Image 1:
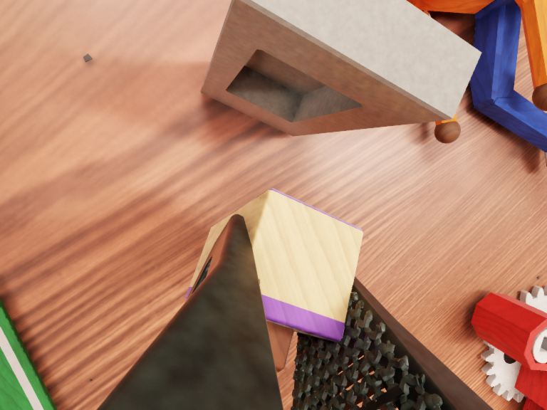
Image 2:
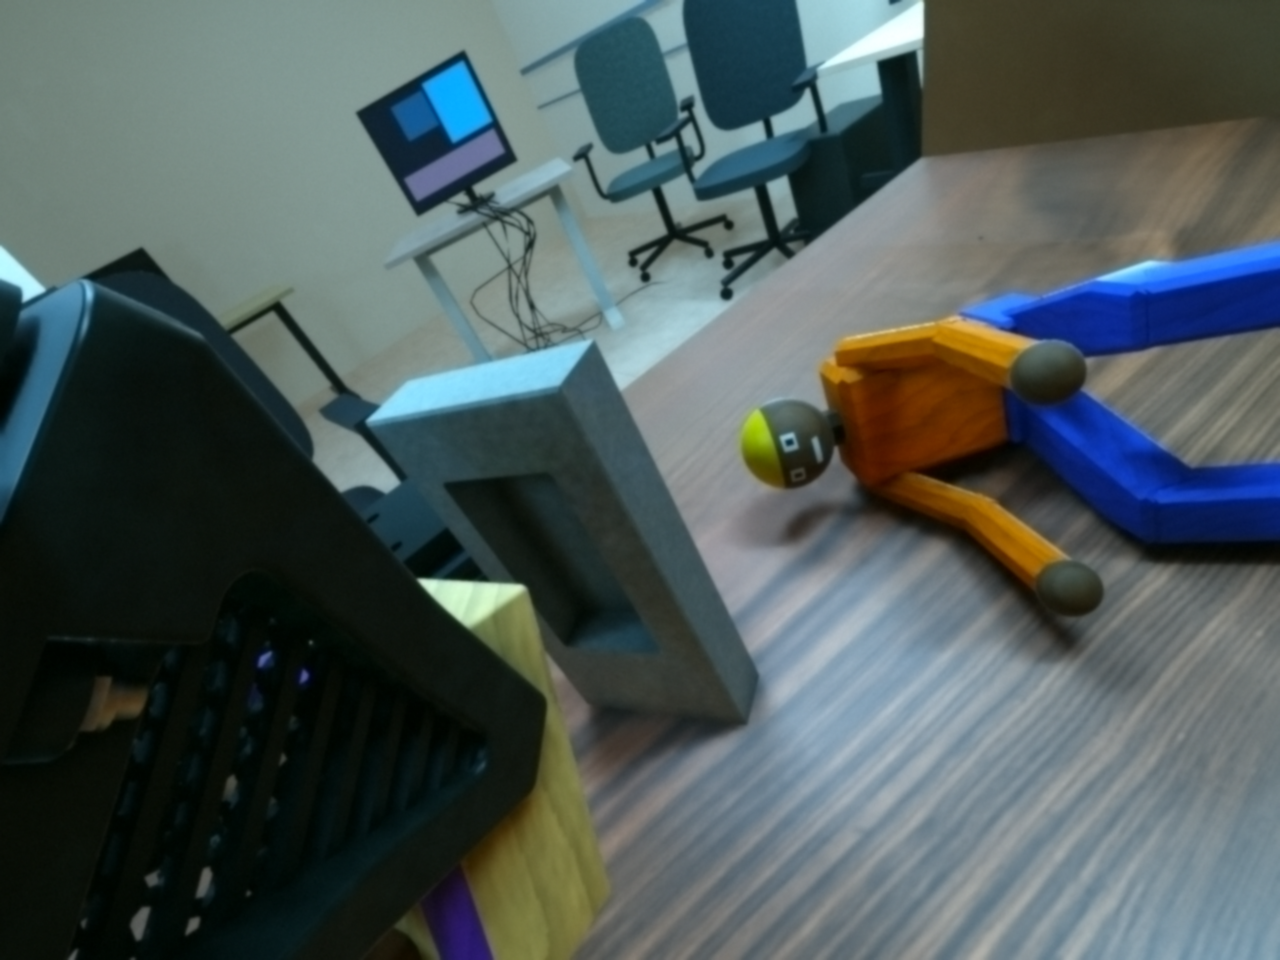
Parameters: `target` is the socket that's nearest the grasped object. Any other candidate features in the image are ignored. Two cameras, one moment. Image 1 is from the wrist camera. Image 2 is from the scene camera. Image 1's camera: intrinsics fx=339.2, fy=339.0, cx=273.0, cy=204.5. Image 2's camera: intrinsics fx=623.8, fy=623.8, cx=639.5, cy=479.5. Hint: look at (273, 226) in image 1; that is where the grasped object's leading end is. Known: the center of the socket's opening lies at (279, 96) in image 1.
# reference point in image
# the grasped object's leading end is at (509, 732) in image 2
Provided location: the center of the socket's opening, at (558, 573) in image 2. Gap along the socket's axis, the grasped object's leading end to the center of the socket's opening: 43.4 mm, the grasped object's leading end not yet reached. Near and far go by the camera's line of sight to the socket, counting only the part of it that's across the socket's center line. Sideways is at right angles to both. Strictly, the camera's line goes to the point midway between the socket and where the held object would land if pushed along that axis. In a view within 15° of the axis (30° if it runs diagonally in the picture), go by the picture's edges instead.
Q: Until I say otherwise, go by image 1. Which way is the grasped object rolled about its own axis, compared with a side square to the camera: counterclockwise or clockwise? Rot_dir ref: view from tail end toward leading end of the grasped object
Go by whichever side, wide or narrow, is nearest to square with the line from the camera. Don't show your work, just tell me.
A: Clockwise
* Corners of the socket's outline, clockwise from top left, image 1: (257, 47), (364, 106), (291, 122), (225, 90)
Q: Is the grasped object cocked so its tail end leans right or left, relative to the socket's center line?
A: Right
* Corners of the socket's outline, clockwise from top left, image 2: (440, 482), (549, 471), (663, 654), (564, 646)
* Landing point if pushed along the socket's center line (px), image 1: (321, 113)
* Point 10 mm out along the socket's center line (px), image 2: (540, 605)
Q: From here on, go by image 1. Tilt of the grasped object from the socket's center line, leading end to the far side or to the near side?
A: Far side
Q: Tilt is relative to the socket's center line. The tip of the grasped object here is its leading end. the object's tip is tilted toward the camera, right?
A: no
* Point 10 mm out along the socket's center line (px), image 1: (269, 123)
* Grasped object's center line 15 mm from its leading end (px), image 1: (261, 267)
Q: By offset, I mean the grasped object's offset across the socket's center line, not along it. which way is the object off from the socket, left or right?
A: right
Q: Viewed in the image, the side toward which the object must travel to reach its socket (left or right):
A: Left
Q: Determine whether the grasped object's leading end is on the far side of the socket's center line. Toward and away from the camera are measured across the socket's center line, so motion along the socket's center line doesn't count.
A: No
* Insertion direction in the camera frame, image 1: [0.38, -0.92, -0.05]
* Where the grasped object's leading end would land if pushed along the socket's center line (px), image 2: (597, 558)
